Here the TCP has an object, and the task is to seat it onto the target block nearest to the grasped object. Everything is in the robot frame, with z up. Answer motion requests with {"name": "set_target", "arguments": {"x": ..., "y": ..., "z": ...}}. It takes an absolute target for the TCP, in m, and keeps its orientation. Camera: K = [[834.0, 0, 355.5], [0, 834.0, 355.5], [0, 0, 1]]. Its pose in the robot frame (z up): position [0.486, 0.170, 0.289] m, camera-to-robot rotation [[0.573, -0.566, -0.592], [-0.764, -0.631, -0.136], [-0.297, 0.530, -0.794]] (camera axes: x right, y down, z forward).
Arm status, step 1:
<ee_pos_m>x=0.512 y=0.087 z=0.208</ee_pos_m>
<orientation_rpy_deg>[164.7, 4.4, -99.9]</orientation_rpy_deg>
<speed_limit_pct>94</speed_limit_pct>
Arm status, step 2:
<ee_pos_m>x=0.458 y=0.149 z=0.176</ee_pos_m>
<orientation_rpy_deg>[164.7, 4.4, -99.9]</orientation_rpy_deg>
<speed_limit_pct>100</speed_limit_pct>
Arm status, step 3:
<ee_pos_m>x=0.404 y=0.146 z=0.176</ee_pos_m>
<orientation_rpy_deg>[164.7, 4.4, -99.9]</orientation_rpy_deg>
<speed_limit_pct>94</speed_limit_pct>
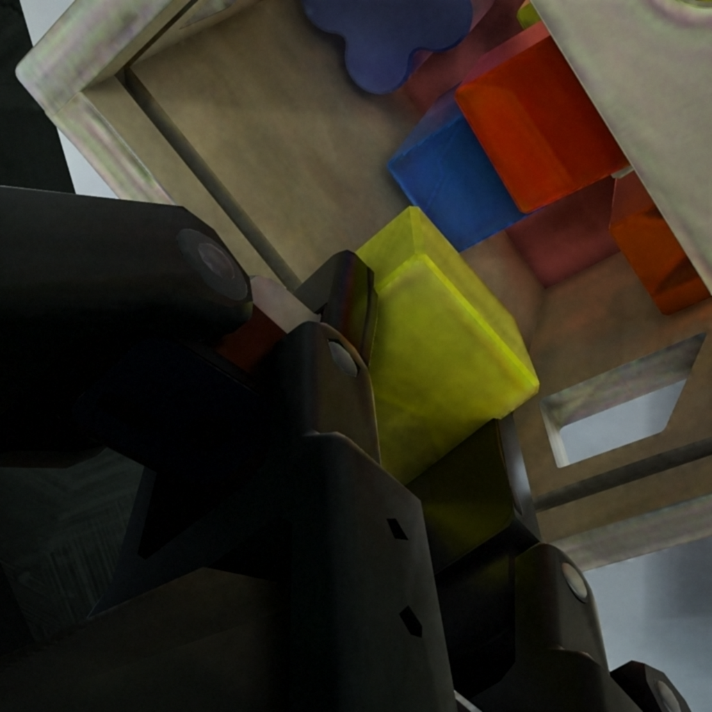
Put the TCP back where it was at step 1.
{"name": "set_target", "arguments": {"x": 0.512, "y": 0.087, "z": 0.208}}
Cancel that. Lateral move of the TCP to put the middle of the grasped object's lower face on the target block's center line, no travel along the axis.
{"name": "set_target", "arguments": {"x": 0.405, "y": 0.147, "z": 0.176}}
